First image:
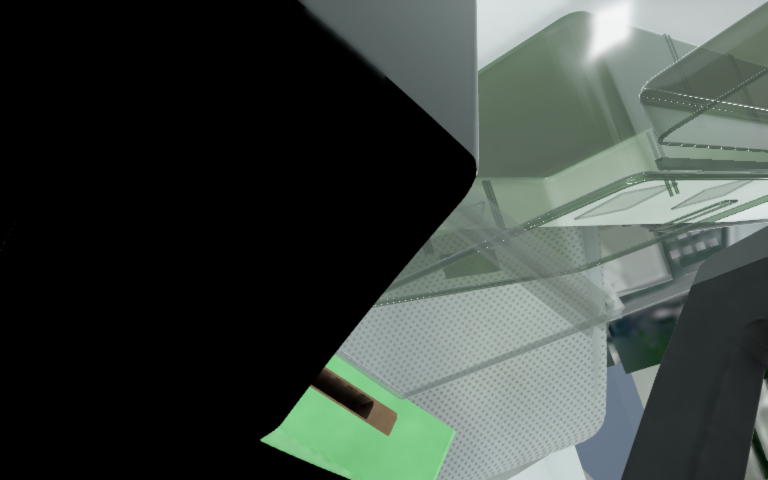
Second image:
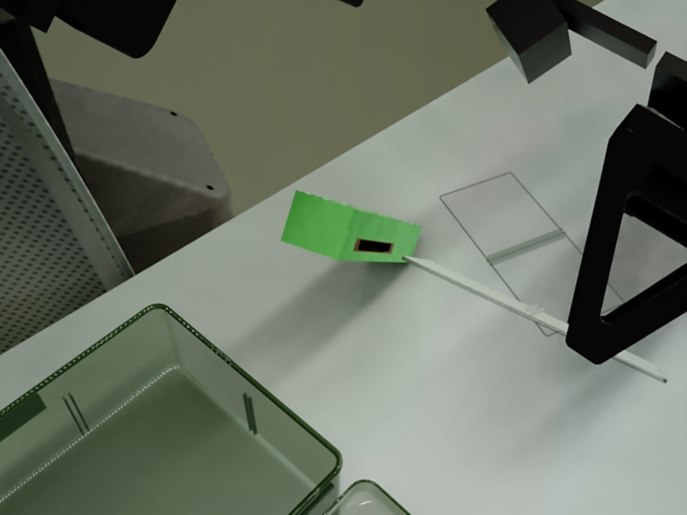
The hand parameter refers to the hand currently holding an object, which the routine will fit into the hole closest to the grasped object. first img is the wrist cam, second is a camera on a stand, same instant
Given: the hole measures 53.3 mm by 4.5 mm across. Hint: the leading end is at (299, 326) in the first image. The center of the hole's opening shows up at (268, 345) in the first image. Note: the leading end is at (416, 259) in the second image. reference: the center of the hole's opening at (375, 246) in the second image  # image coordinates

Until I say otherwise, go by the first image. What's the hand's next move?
Swing the object's tail end 6° to the left and 4° toward the bottom of the picture, pivoting on its leading end. Then push it straight in.
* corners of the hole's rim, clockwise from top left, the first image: (164, 266), (374, 401), (365, 419), (152, 283)
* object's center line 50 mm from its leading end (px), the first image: (455, 228)
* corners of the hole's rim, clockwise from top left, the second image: (360, 239), (391, 243), (388, 252), (357, 250)
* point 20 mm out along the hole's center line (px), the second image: (418, 260)
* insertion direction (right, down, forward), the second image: [-0.91, -0.31, 0.29]
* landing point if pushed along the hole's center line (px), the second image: (375, 246)
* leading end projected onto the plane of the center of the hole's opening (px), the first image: (268, 346)

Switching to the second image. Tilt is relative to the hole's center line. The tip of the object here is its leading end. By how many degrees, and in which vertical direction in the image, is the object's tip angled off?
7° up

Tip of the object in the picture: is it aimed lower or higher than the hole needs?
higher

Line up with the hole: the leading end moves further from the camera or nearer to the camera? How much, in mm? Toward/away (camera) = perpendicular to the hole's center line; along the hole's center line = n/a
further, 0.2 mm

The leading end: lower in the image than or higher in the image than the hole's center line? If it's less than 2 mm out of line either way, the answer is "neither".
neither
